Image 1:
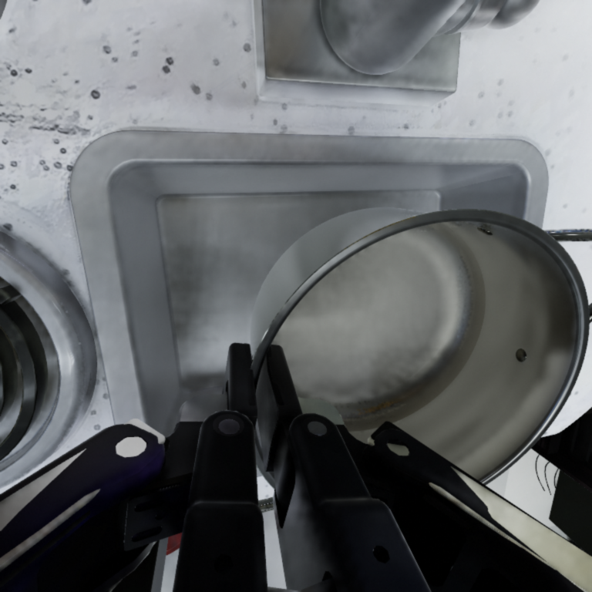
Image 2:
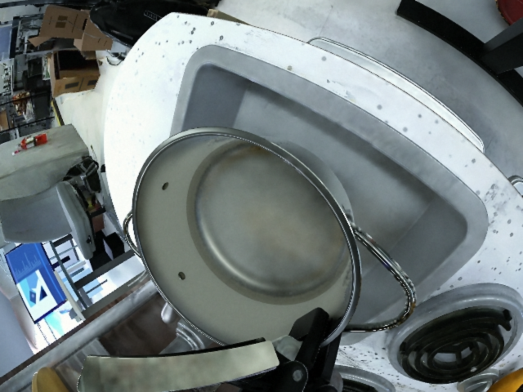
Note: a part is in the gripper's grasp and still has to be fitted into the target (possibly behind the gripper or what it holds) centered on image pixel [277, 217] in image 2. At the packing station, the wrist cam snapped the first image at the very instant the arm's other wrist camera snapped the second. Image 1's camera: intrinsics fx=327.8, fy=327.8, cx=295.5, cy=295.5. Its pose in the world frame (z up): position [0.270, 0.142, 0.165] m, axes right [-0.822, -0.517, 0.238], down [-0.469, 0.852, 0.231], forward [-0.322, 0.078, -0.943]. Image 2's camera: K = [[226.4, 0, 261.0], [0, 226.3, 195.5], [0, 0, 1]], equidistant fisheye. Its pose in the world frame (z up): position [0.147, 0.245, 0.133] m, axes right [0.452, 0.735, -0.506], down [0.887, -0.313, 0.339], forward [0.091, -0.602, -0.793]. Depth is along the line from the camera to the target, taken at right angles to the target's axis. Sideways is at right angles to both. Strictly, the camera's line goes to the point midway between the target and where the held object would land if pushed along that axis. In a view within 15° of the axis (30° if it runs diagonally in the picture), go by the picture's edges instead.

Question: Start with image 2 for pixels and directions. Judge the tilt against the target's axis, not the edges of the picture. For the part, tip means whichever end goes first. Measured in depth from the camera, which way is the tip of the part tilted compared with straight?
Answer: Away from the camera

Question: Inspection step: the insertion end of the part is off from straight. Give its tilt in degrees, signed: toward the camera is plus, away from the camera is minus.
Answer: -8°

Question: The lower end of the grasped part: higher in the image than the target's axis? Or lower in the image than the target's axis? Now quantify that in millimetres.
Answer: higher, 1.7 mm
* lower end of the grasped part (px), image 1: (362, 321)
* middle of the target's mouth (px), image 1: (350, 314)
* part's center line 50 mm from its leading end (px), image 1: (410, 377)
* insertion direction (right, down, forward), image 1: [-0.24, -0.23, 0.94]
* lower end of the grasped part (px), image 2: (267, 223)
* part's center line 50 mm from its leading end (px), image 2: (228, 258)
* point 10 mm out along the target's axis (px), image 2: (270, 223)
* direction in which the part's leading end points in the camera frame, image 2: [0.41, -0.26, 0.87]
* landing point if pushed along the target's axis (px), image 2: (275, 216)
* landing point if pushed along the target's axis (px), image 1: (353, 314)

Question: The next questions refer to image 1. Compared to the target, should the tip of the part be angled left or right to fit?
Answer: Left.

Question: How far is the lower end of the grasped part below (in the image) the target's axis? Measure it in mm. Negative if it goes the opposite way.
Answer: -0.1
